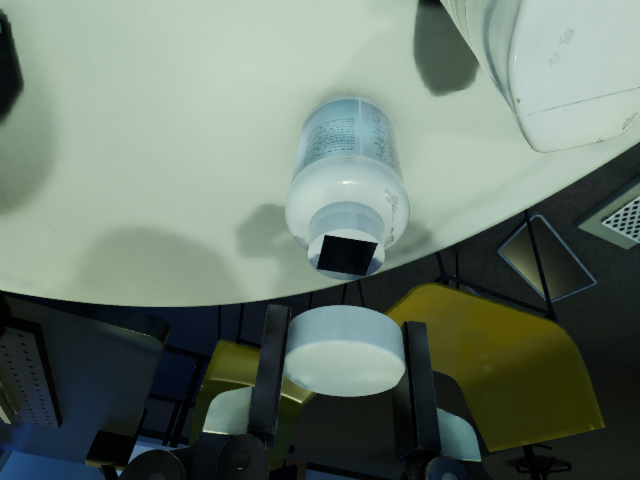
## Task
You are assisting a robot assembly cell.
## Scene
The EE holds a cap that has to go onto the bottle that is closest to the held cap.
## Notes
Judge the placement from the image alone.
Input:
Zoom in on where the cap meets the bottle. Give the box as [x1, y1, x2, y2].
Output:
[220, 190, 430, 400]
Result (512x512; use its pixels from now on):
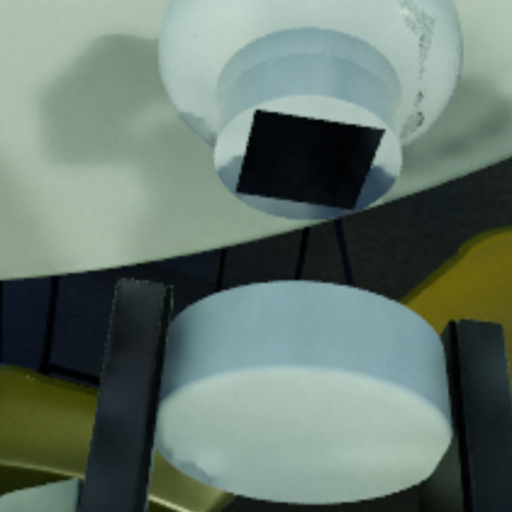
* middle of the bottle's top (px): [307, 162]
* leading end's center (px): [301, 361]
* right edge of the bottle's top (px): [402, 164]
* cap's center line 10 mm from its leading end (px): [299, 430]
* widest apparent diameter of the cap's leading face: 284 px
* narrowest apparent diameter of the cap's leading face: 143 px
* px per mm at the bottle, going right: 6.0
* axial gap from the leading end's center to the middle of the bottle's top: 35 mm
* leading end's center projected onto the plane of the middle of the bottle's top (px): [304, 171]
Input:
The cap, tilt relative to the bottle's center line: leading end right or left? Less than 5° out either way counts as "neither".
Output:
neither
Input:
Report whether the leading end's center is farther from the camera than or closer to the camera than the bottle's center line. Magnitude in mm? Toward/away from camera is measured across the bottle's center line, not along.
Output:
farther, 2 mm
